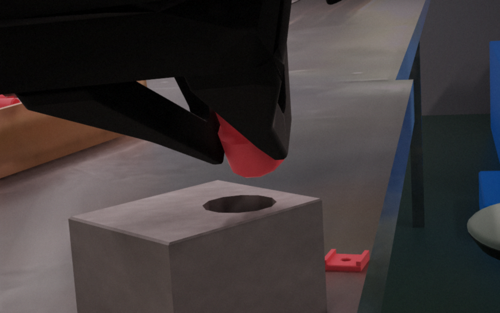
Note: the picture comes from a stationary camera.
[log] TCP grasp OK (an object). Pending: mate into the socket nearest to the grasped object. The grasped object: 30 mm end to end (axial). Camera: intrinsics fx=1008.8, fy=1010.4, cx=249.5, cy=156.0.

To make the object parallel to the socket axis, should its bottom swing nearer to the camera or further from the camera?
Nearer

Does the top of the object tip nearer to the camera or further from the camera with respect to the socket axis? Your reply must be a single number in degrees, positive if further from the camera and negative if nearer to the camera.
-30

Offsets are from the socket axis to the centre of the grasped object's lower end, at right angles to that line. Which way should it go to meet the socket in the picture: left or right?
Left

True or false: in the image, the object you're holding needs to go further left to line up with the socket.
True

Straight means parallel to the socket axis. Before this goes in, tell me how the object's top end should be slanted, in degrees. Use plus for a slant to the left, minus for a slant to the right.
-13°

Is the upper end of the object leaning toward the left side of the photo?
Yes

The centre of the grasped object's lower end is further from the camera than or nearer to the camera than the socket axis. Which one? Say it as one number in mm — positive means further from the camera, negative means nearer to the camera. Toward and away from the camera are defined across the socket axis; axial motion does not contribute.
-2

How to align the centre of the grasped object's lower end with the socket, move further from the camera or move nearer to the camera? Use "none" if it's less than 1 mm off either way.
Further
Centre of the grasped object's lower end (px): (258,158)
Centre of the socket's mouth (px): (239,203)
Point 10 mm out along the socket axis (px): (237,170)
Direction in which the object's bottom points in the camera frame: [0.27, 0.72, 0.64]
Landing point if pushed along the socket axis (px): (261,204)
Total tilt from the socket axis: 32°
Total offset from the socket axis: 7 mm
